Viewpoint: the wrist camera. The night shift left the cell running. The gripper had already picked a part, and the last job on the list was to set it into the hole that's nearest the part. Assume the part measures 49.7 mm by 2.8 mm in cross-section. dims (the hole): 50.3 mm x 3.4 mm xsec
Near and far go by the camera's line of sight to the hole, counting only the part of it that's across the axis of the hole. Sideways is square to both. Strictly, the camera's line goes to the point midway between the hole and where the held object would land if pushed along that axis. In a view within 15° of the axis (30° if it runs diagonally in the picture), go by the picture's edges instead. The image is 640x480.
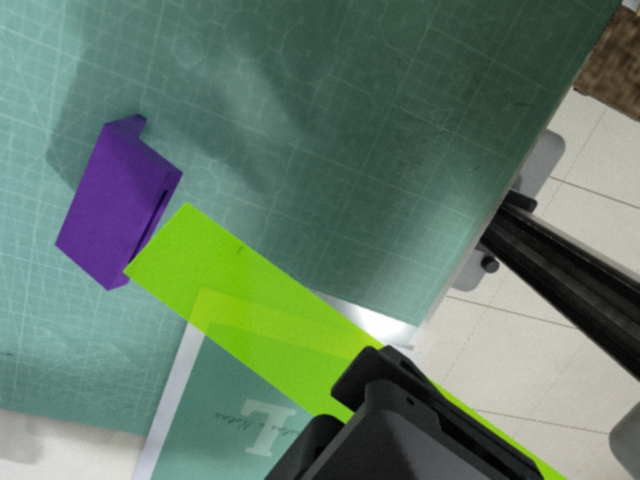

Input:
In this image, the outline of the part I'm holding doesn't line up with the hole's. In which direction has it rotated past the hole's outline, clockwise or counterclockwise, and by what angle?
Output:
Clockwise, 34°.
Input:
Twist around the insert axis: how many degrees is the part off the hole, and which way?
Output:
34°, clockwise
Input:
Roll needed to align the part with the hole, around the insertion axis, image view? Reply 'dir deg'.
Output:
ccw 34
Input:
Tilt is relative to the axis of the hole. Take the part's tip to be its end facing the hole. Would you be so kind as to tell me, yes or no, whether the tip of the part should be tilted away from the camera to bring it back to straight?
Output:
Yes
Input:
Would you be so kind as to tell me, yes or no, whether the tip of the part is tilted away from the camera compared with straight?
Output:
No
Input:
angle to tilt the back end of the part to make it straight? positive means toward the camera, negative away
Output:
+4°
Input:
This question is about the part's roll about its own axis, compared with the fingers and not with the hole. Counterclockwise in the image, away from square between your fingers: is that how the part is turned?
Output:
No
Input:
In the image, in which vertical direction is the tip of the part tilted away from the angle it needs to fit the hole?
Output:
Down
